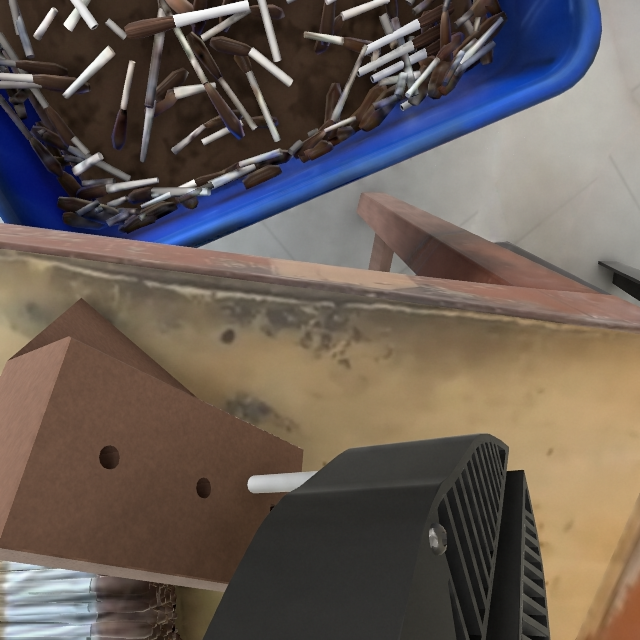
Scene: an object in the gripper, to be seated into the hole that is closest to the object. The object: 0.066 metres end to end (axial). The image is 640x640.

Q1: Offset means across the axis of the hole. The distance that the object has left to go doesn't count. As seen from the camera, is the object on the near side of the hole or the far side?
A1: near
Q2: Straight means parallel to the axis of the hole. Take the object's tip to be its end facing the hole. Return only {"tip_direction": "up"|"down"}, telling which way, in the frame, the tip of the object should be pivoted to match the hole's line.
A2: {"tip_direction": "down"}
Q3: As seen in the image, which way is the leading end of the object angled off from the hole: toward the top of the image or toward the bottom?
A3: top
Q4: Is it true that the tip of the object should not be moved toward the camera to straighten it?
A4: No
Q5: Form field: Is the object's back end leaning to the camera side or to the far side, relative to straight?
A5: The back end leans 2° to the camera side.
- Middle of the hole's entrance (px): (203, 488)
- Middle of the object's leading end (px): (253, 484)
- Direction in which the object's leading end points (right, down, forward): [-0.80, 0.22, 0.56]
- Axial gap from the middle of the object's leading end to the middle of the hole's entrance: 22 mm
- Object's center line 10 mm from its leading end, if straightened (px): (281, 481)
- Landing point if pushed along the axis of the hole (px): (196, 490)
